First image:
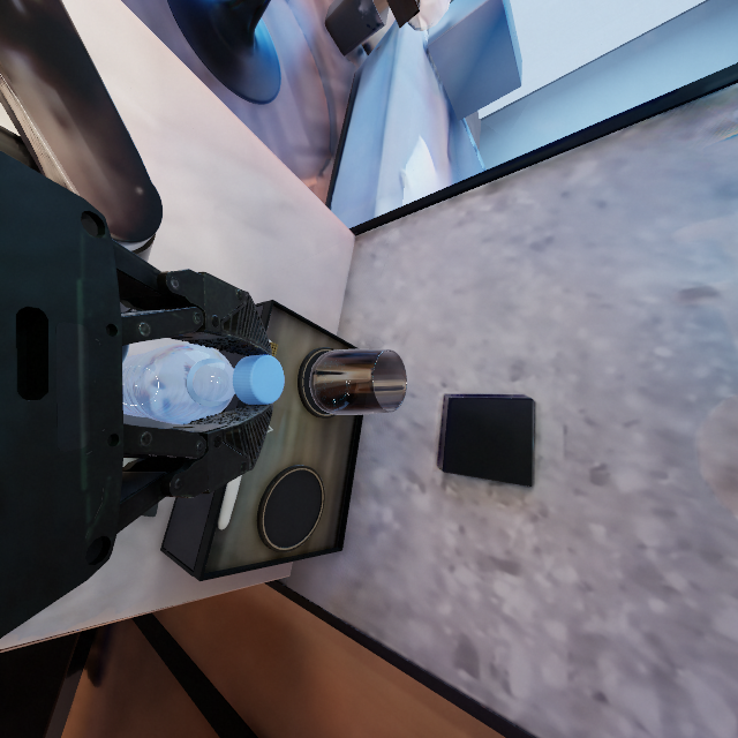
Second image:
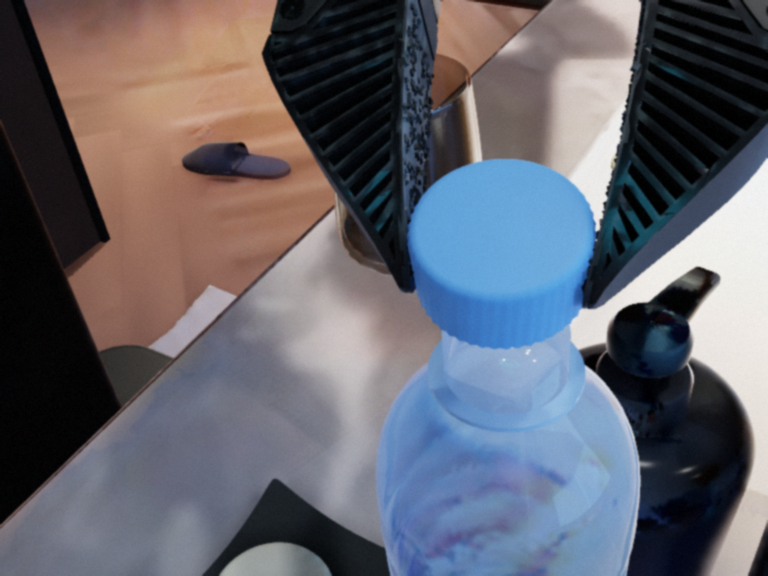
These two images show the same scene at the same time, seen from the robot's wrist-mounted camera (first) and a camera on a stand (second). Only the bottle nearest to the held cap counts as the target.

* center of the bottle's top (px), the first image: x=220, y=382
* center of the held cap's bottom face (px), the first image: x=251, y=380
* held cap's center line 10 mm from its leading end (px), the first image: x=264, y=379
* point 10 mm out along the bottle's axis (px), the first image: x=228, y=381
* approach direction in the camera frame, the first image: [-0.79, 0.05, 0.61]
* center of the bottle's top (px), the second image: x=505, y=331
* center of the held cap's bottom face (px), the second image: x=502, y=274
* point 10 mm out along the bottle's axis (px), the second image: x=505, y=292
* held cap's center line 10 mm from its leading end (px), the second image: x=500, y=238
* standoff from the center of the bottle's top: 21.6 mm
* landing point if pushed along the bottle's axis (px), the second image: x=502, y=363
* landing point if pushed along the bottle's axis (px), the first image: x=233, y=380
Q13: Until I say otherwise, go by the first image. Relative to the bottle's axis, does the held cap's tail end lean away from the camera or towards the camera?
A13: away
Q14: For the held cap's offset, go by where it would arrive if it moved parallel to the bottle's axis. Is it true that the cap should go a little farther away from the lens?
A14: No
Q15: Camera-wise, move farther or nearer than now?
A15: Nearer
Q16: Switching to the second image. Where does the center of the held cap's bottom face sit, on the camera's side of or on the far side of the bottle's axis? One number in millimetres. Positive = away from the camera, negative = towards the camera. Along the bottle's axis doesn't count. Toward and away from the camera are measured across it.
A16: -8.8
